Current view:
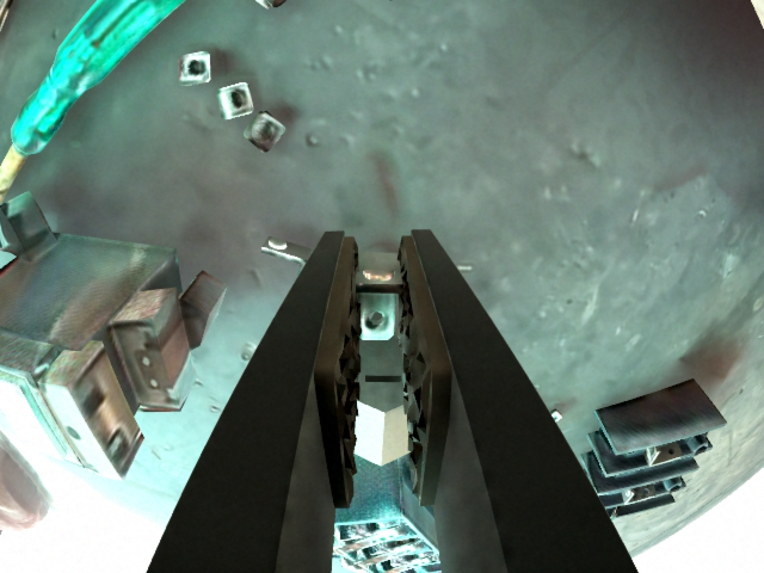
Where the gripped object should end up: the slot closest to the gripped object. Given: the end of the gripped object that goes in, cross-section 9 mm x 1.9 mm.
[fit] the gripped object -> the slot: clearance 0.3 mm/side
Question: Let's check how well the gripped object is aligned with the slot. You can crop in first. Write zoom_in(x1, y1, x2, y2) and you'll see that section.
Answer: zoom_in(250, 230, 440, 420)
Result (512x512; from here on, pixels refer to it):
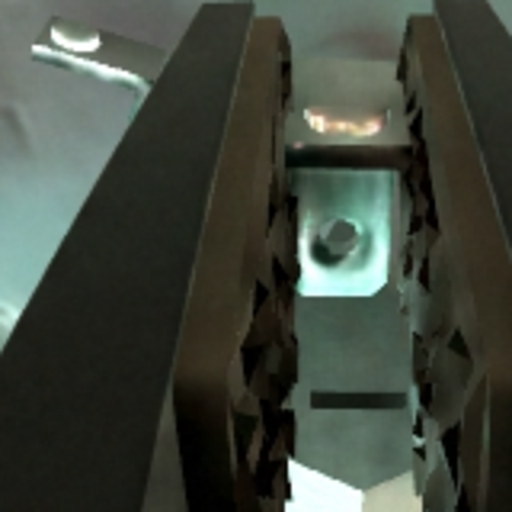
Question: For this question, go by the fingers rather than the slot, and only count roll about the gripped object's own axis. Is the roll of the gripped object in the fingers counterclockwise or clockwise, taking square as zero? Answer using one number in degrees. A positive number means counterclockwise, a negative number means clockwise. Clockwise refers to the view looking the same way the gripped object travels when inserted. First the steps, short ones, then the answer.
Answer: Across its leading end, its midline runs from (286, 288) to (385, 289)
Square in the fingers, that would run from (286, 288) to (385, 290)
So it's rolled about 1° counterclockwise
Final answer: 1
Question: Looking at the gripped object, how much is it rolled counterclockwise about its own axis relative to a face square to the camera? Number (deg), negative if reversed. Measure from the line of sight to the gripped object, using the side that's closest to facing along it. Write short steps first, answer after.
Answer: Across its leading end, its midline runs from (286, 288) to (385, 289)
Square to the camera, that would run from (286, 287) to (385, 290)
So it's rolled about 2° counterclockwise
Final answer: 2
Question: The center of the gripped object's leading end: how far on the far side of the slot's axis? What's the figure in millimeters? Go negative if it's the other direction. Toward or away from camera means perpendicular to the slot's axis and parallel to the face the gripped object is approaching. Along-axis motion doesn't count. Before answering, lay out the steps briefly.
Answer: Leading end at (336, 289), slot at (358, 400)
Gap along the axis ≈ 14.0 mm
Pushed straight in, it lands at (331, 402)
Its miss has a component of 2.8 px closer to the camera
Scale that way ≈ 6.88 px/mm
Offset = 2.8 / 6.88 = 0.4 mm
Final answer: -0.4
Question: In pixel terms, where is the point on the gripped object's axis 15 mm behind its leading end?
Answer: (341, 142)
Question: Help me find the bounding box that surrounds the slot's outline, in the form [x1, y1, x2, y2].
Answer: [310, 391, 408, 409]
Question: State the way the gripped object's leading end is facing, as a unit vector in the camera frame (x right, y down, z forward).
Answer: [-0.04, 0.88, 0.47]
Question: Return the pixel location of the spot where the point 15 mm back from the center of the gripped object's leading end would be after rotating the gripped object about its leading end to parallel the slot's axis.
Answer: (341, 144)
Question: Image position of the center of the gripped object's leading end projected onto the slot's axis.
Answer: (365, 288)
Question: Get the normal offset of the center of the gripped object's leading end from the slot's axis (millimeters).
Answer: 2.7
